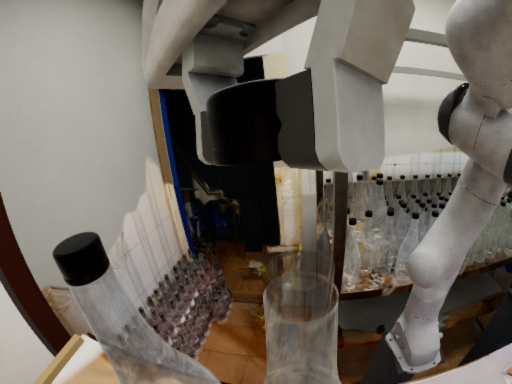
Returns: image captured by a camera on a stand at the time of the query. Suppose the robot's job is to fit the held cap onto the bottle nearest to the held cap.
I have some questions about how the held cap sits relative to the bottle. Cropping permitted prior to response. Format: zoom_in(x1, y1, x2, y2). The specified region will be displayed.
zoom_in(110, 74, 420, 384)
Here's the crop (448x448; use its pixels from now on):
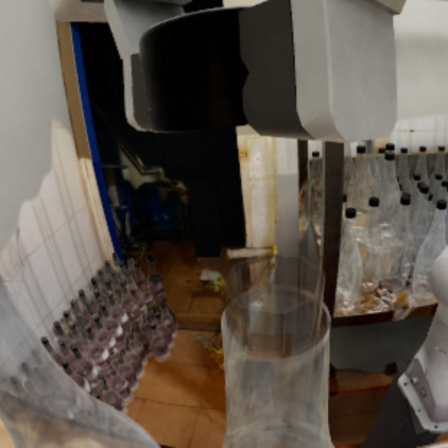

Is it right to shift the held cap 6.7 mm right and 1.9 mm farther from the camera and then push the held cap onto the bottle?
Not yet. Tilt the held cap's top 2.3° right and 3.9° closer to the camera, pivoting on its bottom. Then make that move, and slide it straight on.
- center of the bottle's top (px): (274, 279)
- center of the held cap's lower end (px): (231, 117)
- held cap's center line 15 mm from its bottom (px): (219, 38)
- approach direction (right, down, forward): [0.11, 0.95, 0.31]
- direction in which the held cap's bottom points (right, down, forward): [0.14, 0.96, 0.24]
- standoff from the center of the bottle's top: 38.2 mm
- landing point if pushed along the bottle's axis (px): (246, 286)
